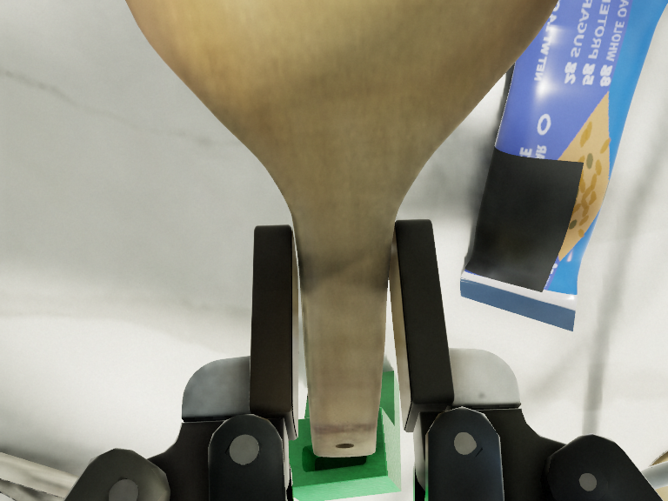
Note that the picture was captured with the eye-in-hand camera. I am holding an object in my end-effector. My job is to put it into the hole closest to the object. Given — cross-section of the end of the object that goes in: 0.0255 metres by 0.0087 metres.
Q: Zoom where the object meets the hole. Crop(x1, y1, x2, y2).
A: crop(200, 211, 490, 501)
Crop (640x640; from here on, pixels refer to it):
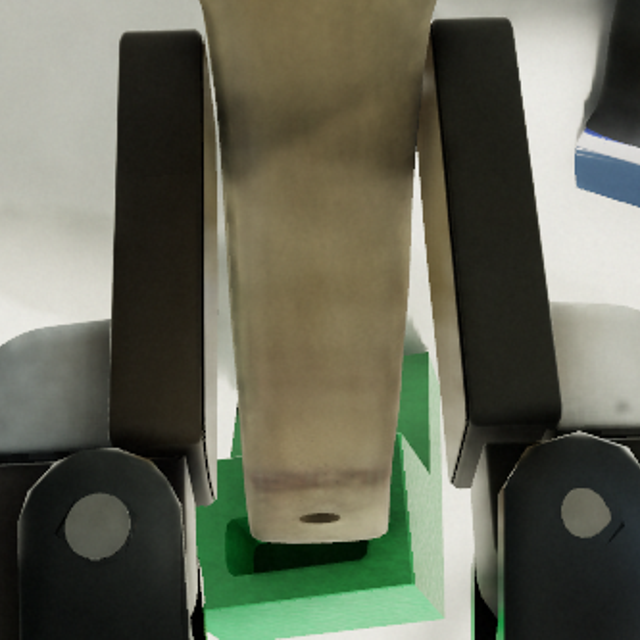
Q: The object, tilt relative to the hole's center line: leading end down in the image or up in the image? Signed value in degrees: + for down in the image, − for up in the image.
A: -2
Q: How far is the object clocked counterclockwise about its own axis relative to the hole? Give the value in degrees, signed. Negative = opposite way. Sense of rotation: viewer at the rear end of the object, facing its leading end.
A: -2
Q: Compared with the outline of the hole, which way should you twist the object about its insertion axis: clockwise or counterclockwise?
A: Twist it counterclockwise.
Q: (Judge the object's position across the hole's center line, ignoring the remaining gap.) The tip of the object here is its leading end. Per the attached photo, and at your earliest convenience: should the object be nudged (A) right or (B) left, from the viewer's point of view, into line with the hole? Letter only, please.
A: B
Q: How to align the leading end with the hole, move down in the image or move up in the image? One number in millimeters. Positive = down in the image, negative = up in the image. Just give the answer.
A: 3
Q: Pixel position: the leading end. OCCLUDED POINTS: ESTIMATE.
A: [320, 521]
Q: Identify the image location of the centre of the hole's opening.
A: [295, 538]
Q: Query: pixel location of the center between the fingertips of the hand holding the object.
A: [317, 77]
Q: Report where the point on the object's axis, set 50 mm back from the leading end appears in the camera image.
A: [320, 440]
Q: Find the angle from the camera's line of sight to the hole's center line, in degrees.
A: 22 degrees
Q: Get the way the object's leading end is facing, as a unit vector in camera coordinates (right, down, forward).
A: [0.02, 0.51, 0.86]
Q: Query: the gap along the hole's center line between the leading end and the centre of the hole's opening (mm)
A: 1 mm
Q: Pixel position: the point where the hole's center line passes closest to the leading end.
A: [294, 537]
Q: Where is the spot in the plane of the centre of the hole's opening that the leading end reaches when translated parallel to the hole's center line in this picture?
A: [322, 522]
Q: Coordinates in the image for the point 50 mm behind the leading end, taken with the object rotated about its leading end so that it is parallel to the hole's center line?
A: [238, 435]
